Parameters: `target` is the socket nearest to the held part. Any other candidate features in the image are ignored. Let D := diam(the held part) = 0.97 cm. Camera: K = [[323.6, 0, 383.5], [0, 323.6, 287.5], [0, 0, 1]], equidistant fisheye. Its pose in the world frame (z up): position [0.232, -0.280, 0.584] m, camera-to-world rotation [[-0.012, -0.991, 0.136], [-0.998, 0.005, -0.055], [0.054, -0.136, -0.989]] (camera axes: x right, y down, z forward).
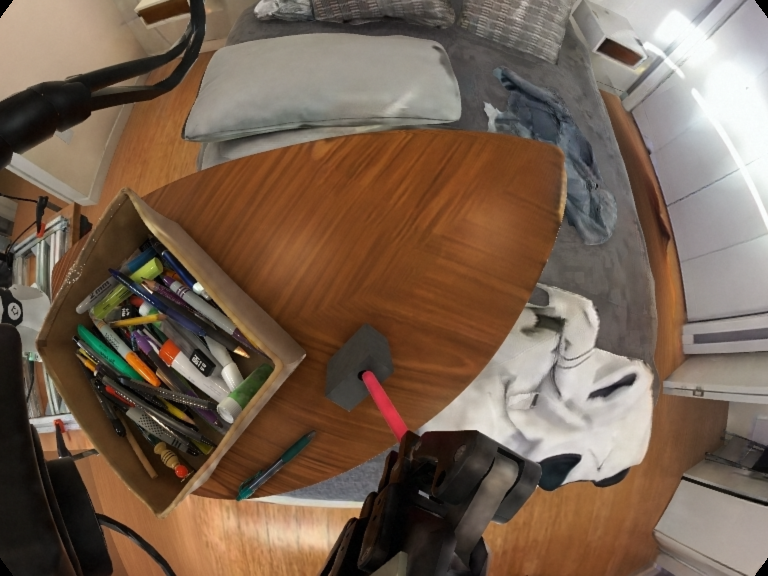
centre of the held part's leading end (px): [366, 374]
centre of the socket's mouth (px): [364, 375]
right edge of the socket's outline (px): [370, 375]
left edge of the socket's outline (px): [357, 376]
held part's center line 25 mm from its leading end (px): [379, 395]
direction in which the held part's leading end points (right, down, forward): [-0.40, -0.43, 0.81]
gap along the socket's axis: 0.32 cm
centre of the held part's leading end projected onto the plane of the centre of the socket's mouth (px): [366, 371]
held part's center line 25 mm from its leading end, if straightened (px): [368, 395]
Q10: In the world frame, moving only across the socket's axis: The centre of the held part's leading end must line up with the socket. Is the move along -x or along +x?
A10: -x
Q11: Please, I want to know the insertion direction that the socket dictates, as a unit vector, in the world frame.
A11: [0.49, 0.05, -0.87]
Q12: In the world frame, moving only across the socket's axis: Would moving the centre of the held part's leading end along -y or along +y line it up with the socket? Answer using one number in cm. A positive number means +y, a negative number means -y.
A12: +0.18
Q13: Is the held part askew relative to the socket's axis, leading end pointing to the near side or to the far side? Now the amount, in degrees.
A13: near side, 6°
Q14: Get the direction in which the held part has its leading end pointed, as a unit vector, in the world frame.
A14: [0.54, 0.35, -0.77]
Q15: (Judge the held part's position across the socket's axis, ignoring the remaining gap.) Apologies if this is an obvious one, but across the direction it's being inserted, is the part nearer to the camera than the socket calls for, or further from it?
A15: nearer
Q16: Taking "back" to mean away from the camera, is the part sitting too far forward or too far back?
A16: too far forward
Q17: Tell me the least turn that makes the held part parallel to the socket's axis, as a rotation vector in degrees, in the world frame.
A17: [-16, 5, -9]
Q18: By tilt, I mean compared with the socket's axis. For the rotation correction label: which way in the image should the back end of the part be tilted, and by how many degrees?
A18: Left, 18°
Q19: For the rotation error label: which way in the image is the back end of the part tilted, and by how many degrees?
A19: Right, 18°
